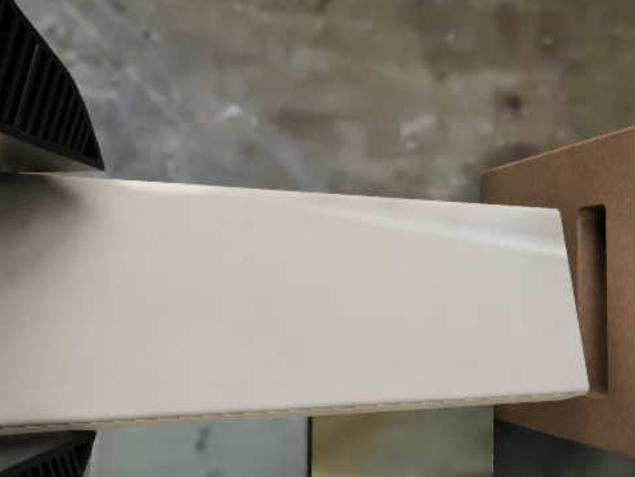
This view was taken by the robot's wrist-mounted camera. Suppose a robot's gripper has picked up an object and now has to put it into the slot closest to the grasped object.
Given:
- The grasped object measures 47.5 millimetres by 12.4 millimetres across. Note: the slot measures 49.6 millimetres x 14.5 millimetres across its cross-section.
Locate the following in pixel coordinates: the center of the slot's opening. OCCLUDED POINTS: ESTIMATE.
(592, 301)

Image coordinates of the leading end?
(559, 303)

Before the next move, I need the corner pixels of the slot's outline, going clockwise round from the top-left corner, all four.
(577, 208), (605, 202), (608, 400), (579, 394)

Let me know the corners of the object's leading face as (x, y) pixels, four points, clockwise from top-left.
(530, 221), (559, 206), (591, 393), (559, 400)

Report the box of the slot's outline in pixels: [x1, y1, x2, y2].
[577, 202, 608, 400]

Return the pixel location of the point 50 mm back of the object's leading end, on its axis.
(386, 303)

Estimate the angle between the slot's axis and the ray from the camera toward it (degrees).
59.5°

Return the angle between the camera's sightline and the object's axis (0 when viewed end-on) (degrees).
50.7°

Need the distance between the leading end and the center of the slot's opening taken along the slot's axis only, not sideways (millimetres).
10.5 mm

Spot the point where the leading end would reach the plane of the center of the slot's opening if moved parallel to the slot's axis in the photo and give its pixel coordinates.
(595, 303)

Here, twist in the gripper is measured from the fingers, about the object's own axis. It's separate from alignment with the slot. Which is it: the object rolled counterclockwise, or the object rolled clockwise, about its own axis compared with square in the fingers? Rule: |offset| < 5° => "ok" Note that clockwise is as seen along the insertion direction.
Counterclockwise

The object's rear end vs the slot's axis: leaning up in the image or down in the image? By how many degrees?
Up, 0.4°

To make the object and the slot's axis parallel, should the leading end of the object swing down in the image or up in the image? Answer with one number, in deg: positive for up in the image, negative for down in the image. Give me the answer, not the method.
+0.4

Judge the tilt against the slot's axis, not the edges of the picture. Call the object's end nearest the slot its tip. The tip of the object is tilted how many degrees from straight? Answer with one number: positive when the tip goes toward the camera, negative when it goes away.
-10.8°

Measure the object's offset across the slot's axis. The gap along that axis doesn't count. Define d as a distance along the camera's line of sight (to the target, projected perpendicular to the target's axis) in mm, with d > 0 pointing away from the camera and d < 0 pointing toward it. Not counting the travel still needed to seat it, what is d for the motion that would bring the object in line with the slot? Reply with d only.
1.7

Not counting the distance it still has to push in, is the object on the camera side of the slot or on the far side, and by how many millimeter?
On the camera side, 1.7 mm.

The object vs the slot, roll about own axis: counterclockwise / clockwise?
Counterclockwise

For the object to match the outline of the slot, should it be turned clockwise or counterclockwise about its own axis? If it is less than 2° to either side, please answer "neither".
Clockwise
